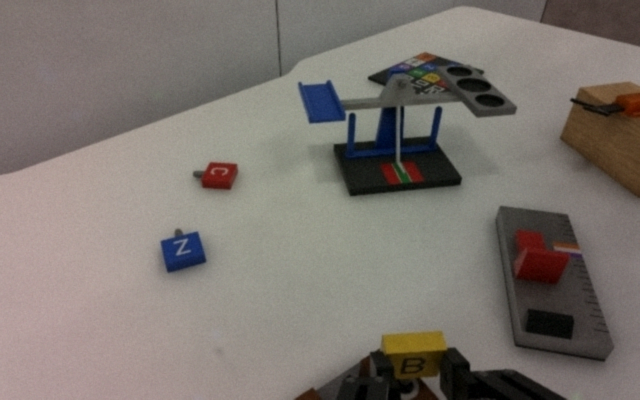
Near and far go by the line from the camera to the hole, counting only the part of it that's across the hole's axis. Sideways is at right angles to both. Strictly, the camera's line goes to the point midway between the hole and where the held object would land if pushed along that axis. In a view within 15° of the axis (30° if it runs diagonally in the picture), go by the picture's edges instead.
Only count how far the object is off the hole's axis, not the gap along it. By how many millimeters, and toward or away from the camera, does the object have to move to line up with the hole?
1.8 mm toward the camera.

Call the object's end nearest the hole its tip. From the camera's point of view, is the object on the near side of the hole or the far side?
The far side.

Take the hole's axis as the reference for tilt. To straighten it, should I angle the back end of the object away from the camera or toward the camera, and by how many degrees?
Away from the camera, 4 degrees

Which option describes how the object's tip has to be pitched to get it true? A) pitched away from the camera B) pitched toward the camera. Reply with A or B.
B

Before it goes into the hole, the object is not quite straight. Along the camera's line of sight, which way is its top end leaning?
Toward the camera
